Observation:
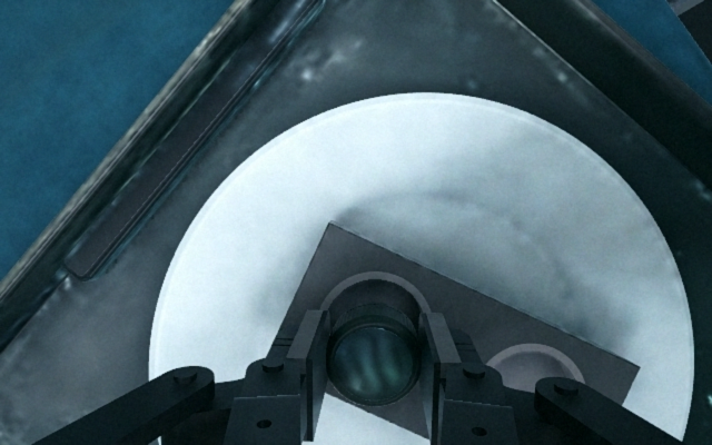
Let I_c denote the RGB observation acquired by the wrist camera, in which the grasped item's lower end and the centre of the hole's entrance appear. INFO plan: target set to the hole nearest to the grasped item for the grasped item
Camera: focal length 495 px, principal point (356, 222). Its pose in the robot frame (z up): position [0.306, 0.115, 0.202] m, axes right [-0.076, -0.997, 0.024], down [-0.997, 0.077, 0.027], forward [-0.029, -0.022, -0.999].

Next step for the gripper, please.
Tilt the grasped item's rear end 4° right and 8° up in the image, pivoting on its leading end. Move the grasped item 3.2 mm up in the image. Then slide it straight in.
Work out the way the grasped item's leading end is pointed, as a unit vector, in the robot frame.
[0.14, -0.08, -0.99]
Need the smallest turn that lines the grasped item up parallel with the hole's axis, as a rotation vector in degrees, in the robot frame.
[5, 8, 0]
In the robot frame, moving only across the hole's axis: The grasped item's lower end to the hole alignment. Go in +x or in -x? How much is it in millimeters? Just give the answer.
+x, 3.1 mm
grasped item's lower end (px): (374, 342)
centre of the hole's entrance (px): (374, 330)
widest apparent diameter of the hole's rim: 103 px
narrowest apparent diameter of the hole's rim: 101 px
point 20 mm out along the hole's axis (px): (379, 347)
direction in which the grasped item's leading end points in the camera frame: [0.05, -0.17, 0.98]
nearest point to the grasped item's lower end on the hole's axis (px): (375, 333)
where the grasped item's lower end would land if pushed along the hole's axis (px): (373, 340)
